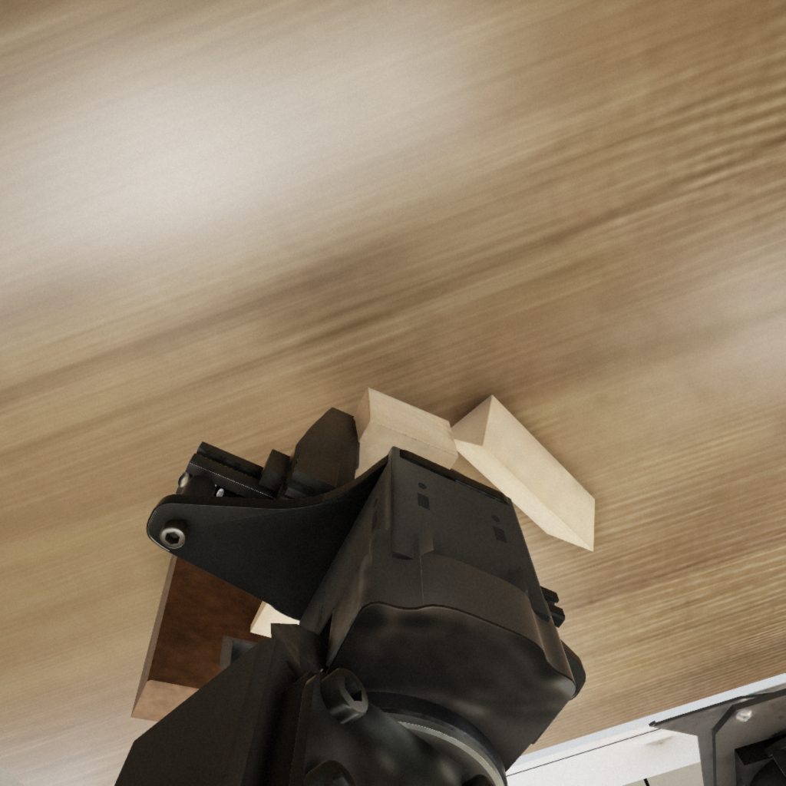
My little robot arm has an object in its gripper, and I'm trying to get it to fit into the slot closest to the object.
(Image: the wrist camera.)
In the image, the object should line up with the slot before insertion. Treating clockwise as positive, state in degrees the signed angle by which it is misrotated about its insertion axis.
+3°
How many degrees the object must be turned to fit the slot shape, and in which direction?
3° counterclockwise
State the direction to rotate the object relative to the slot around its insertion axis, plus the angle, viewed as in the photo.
counterclockwise, 3°
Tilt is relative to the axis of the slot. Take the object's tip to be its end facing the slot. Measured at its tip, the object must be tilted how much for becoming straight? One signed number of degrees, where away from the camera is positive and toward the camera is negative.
+3°
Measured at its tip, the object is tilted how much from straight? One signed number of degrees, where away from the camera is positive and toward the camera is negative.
-3°
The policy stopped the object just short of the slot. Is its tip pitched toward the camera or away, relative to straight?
Its tip is pitched toward the camera.
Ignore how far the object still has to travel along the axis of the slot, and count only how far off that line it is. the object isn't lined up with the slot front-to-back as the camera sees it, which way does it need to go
back, away from the camera
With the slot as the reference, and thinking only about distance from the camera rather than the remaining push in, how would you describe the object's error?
Closer to the camera than the target
